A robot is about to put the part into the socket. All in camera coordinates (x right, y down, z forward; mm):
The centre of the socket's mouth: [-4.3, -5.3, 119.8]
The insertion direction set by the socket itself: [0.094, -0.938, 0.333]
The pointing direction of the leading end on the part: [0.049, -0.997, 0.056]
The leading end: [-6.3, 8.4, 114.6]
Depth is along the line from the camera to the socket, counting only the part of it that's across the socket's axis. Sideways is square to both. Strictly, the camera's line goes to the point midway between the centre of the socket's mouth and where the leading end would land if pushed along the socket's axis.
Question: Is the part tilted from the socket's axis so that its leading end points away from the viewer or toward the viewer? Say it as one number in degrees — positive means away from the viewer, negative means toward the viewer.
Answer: -16
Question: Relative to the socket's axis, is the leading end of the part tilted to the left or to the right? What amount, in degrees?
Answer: left, 4 deg
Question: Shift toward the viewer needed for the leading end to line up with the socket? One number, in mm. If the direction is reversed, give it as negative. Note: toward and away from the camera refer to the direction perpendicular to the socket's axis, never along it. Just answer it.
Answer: 0
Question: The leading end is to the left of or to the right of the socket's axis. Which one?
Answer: left
